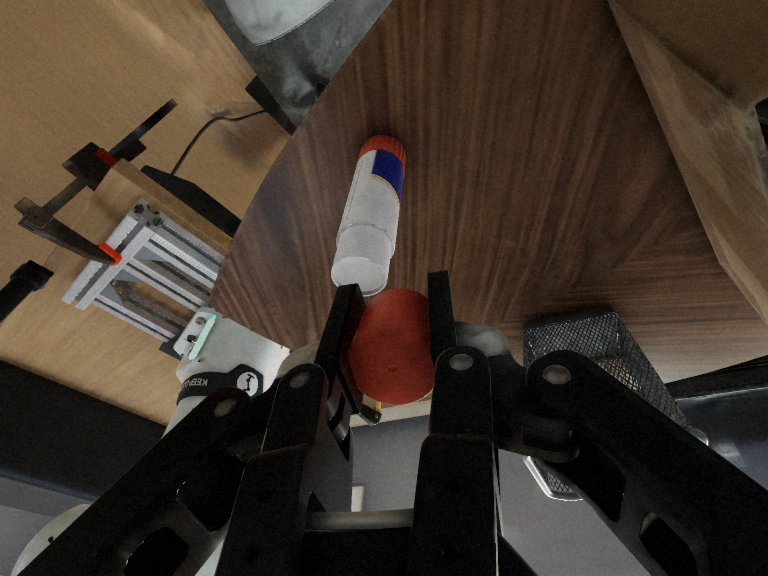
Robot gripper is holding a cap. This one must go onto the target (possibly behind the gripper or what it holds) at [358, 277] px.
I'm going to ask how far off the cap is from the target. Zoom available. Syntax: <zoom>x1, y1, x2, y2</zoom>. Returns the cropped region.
<zoom>300, 170, 570, 440</zoom>
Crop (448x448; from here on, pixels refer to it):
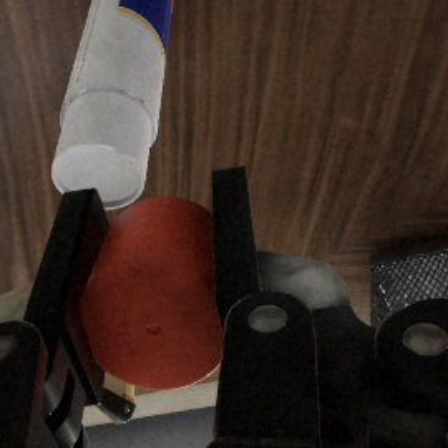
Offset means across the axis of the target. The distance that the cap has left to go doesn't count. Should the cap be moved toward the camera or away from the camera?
away from the camera
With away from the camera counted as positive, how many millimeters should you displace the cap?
9.4 mm
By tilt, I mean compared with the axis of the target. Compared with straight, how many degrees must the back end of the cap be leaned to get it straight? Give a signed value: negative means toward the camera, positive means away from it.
+23°
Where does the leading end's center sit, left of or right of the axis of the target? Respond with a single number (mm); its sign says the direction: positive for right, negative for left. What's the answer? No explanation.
17.9
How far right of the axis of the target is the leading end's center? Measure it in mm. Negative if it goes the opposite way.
17.9
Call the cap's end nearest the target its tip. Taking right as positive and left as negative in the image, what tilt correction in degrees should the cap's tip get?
-5°
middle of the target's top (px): [97, 178]
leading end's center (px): [168, 256]
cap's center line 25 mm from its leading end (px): [153, 326]
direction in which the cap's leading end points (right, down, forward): [0.14, -0.39, 0.91]
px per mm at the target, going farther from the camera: 2.8
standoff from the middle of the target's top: 27.8 mm
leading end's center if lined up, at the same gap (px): [79, 270]
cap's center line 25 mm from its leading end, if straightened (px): [159, 367]
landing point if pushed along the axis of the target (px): [176, 161]
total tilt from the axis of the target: 24 deg
